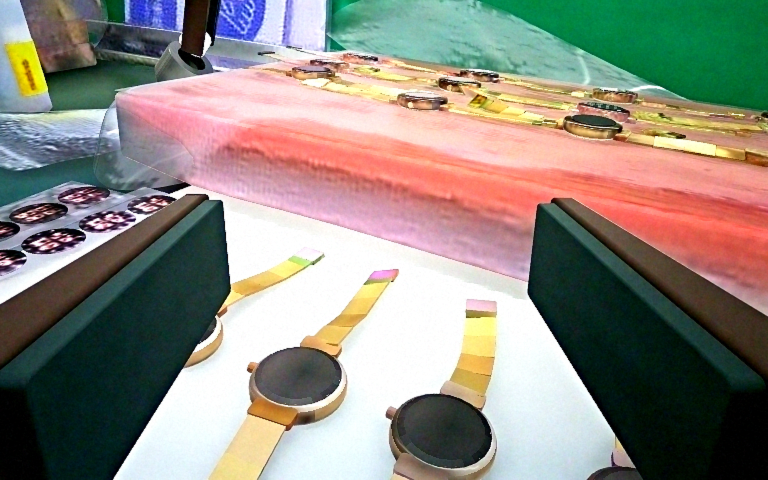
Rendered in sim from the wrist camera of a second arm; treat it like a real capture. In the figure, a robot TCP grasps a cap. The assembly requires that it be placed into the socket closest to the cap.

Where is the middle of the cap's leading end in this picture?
(191, 46)

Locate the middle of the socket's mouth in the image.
(191, 58)

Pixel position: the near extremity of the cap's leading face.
(187, 51)

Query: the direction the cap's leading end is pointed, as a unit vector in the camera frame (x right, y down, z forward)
[-0.69, 0.56, 0.46]

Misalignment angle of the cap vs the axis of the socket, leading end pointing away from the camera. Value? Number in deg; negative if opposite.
-1
